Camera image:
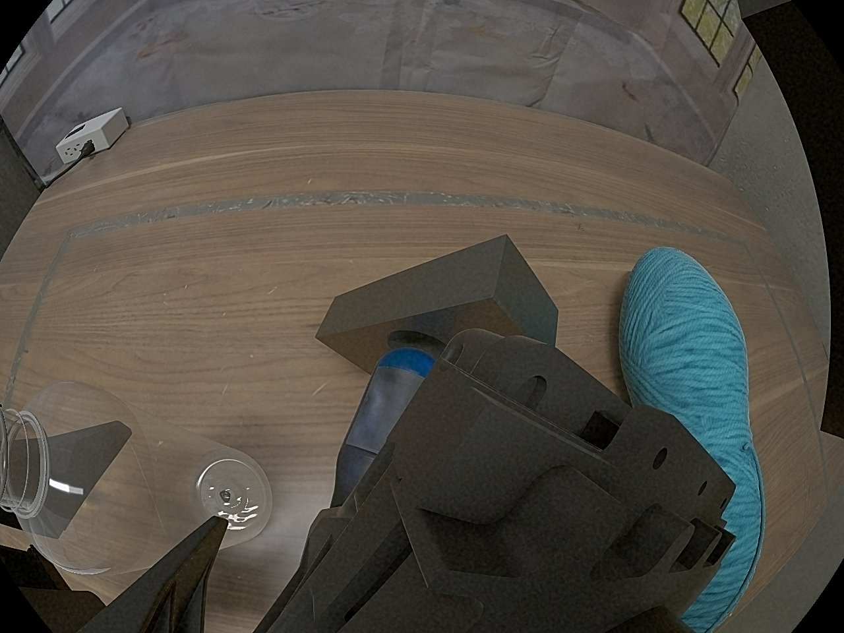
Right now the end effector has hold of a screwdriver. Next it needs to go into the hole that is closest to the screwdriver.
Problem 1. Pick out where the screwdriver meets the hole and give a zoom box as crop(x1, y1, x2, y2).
crop(350, 320, 490, 460)
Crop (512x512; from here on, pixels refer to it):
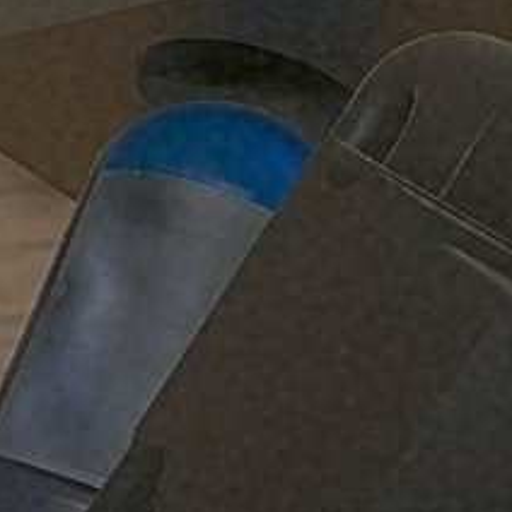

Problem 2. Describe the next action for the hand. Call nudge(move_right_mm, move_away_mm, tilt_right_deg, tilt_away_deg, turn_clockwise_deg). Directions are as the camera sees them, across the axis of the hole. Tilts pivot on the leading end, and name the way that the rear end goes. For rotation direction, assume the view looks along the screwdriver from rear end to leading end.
nudge(0.1, -0.3, 1, 0, 0)

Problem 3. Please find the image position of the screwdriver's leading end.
(252, 125)

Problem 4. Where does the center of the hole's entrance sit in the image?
(258, 110)

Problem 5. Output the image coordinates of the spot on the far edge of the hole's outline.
(242, 158)

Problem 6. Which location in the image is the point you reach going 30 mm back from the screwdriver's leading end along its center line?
(173, 336)

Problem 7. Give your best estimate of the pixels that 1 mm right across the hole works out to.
7.7

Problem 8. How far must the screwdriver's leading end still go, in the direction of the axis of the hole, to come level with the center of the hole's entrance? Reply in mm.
2.1 mm

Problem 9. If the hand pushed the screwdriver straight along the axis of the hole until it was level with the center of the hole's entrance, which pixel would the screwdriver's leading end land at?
(257, 111)
